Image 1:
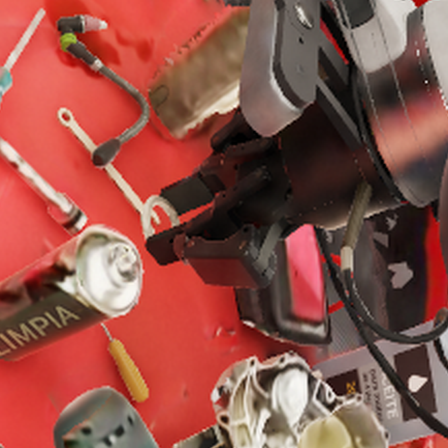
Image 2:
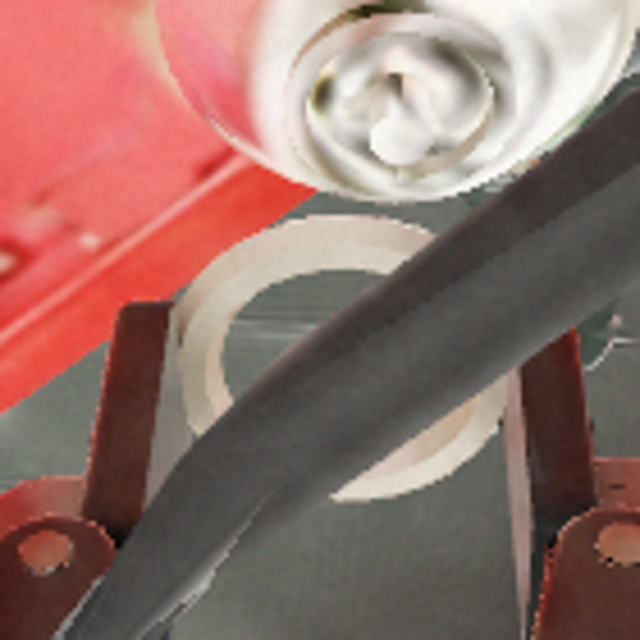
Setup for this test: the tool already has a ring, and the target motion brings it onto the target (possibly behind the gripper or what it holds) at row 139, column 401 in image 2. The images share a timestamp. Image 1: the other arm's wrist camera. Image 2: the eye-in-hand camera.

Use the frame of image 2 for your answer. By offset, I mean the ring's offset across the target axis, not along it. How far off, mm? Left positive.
7.5 mm
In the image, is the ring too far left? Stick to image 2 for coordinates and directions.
Yes
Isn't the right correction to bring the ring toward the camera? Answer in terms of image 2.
Yes
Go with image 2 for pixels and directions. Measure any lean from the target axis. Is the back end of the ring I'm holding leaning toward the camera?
Yes.
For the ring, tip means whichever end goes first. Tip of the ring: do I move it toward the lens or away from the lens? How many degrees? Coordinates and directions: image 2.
Toward the lens, 8°
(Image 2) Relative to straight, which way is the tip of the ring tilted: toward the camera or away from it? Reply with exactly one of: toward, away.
away
